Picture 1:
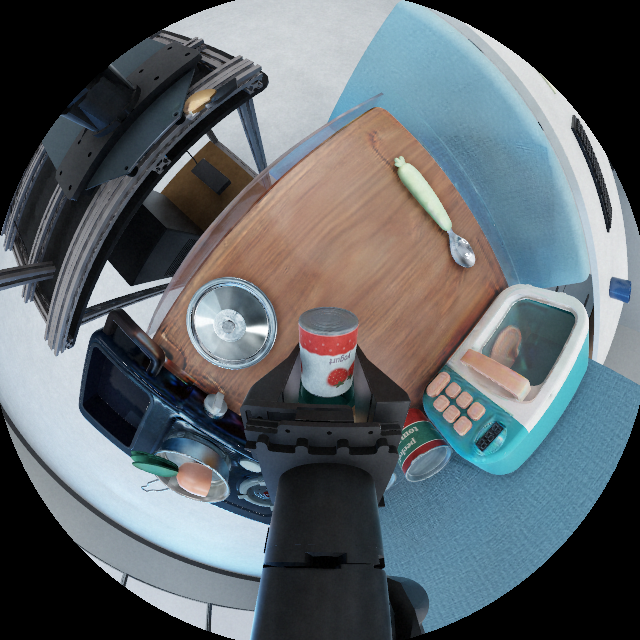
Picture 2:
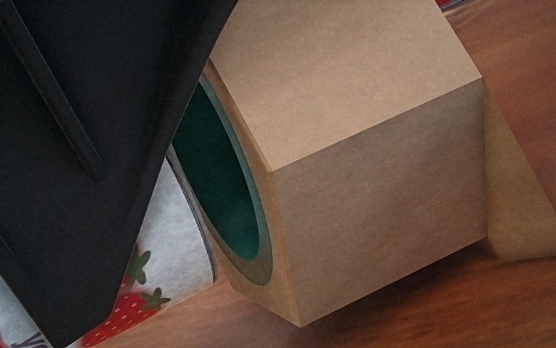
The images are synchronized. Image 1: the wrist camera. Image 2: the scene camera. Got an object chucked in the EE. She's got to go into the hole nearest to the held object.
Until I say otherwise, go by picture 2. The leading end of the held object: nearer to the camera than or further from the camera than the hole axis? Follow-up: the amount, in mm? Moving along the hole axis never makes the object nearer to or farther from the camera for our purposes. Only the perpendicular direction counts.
1.0 mm further
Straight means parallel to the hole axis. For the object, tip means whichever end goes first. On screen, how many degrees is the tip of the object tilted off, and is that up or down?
2°, up
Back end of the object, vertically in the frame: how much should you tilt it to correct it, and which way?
2°, up
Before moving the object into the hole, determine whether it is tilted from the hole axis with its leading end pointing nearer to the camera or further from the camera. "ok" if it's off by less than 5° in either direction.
ok
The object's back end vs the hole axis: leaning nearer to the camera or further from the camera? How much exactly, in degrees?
2° further
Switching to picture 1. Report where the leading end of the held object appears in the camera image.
(326, 379)
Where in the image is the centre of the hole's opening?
(327, 389)
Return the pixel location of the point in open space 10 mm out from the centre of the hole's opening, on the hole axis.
(327, 381)
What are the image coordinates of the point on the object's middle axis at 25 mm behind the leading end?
(327, 357)
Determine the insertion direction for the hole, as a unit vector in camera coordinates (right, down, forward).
[0.01, 0.86, 0.50]
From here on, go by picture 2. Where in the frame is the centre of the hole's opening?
(203, 153)
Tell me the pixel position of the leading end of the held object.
(167, 184)
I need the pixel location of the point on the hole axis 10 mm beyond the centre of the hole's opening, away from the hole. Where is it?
(159, 172)
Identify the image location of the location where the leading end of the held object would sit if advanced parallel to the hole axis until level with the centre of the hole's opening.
(207, 166)
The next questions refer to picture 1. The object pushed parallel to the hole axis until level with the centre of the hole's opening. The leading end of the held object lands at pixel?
(326, 386)
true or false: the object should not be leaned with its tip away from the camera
false
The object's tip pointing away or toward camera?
toward
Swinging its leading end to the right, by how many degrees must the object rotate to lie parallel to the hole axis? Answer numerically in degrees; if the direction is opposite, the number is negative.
+1
